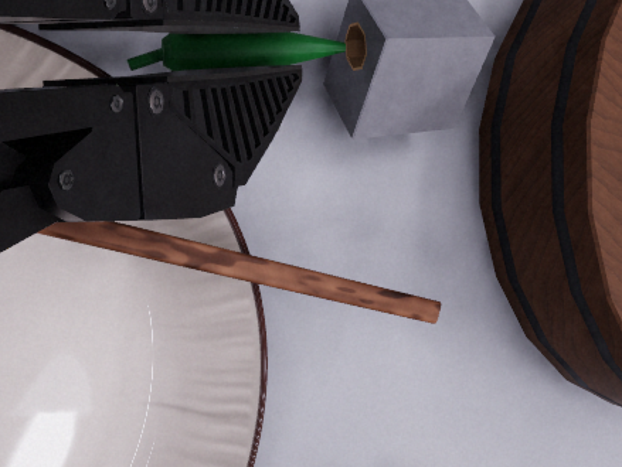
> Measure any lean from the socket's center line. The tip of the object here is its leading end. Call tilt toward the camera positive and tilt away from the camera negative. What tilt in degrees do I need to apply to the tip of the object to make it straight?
-8°

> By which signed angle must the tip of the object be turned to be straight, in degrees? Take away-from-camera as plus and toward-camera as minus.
+8°

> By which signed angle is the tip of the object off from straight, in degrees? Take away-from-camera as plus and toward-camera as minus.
-8°
